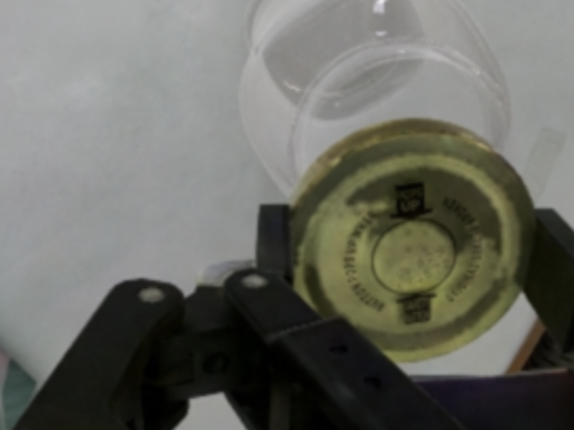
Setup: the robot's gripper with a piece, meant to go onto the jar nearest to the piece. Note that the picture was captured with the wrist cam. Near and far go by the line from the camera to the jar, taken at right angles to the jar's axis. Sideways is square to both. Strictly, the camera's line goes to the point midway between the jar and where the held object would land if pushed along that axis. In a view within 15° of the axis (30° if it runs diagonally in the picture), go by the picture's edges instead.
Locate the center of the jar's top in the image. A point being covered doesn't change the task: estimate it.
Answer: (410, 164)

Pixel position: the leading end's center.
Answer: (405, 239)

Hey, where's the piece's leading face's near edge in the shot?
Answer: (354, 131)

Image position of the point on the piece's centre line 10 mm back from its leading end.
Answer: (413, 257)

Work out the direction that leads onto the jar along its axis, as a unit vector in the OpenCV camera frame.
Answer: [0.00, -0.33, 0.94]

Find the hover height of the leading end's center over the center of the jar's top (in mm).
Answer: 6.3 mm

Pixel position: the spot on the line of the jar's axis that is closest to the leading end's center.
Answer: (416, 174)

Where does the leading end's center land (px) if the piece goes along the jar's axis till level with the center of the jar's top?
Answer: (401, 227)

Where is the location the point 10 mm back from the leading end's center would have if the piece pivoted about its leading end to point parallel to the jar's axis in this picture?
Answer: (413, 259)

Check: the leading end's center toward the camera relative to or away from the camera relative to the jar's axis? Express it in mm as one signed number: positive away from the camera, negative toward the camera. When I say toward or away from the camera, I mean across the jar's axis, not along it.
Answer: 16.0

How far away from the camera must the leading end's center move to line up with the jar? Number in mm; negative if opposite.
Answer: -16.0

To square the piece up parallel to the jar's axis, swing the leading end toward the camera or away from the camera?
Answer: toward
